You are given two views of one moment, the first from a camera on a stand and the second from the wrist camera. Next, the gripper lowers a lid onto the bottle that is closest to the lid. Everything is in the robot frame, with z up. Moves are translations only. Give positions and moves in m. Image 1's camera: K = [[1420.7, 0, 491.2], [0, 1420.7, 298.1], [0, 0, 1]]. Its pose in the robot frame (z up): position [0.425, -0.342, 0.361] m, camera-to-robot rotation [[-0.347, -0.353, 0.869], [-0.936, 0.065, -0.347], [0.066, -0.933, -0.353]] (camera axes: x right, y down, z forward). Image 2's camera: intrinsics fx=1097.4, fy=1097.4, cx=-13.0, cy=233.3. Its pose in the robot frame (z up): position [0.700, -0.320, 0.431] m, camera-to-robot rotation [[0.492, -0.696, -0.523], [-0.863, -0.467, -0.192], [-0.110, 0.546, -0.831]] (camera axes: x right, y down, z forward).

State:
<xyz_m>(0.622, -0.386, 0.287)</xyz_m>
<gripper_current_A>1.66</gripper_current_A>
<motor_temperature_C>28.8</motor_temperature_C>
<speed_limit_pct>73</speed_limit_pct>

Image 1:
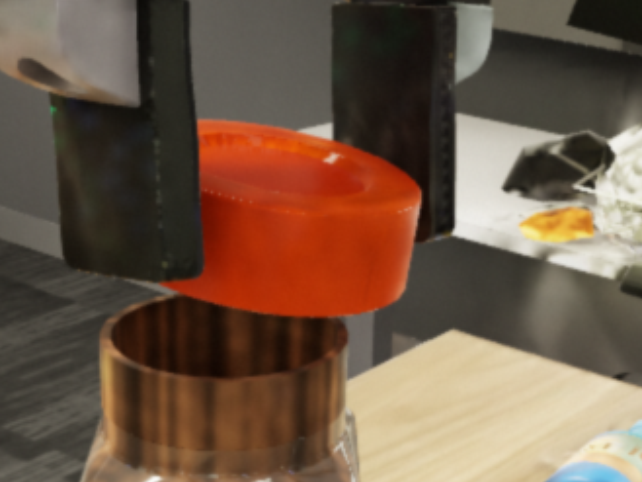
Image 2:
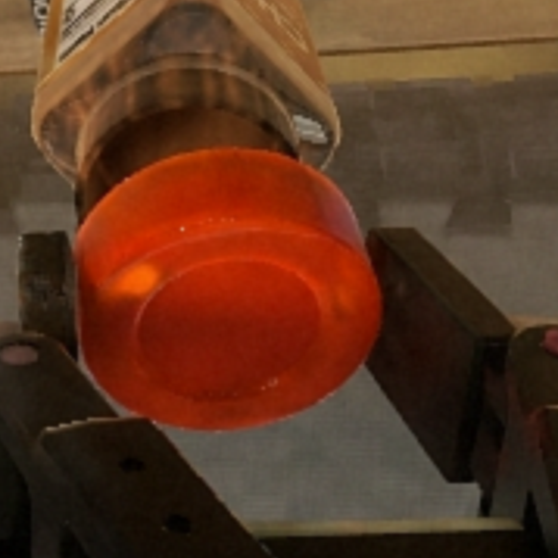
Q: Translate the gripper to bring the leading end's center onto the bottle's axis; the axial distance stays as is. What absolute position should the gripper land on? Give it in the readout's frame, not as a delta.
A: (0.623, -0.381, 0.287)
